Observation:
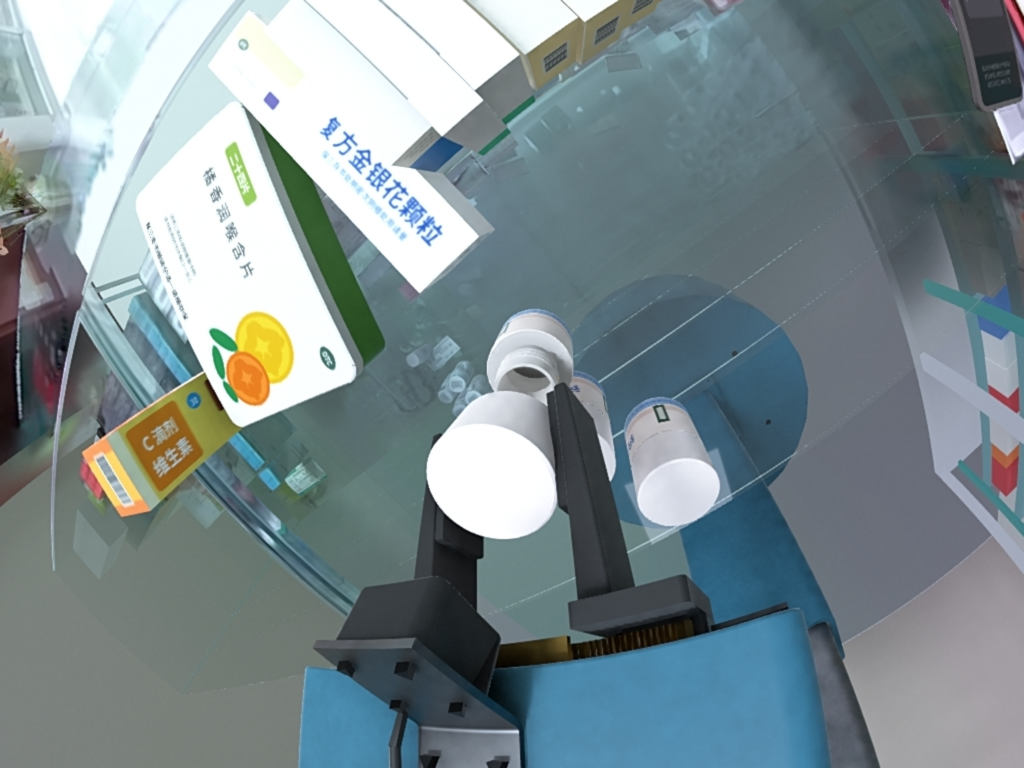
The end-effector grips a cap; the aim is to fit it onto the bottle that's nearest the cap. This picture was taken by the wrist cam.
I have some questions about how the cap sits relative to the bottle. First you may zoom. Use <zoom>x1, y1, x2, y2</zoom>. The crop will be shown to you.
<zoom>400, 320, 590, 510</zoom>
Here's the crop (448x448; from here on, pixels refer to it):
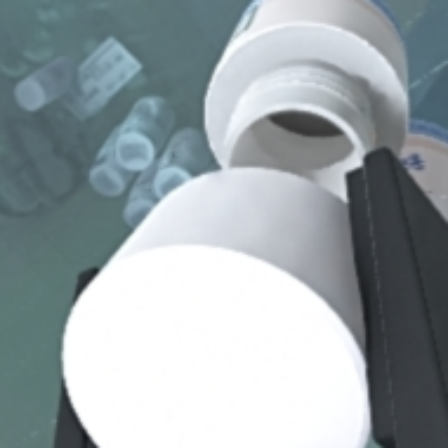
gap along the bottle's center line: 0.0376 m
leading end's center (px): [262, 296]
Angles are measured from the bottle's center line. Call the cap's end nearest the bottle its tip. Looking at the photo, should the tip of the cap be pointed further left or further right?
It should be pointed further left.
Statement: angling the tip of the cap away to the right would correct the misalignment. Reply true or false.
false
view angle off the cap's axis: 32°
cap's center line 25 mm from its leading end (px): [213, 388]
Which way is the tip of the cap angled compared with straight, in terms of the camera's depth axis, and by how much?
Away from the camera, 2°
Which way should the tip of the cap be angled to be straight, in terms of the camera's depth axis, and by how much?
Toward the camera, 2°
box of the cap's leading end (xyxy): [131, 167, 399, 411]
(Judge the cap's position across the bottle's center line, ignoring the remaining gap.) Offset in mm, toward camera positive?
-2.9 mm
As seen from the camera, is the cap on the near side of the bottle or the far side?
far
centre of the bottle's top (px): [294, 171]
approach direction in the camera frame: [0.12, -0.40, 0.91]
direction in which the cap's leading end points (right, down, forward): [0.24, -0.34, 0.91]
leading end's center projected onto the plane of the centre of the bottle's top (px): [287, 184]
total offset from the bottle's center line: 0.0029 m
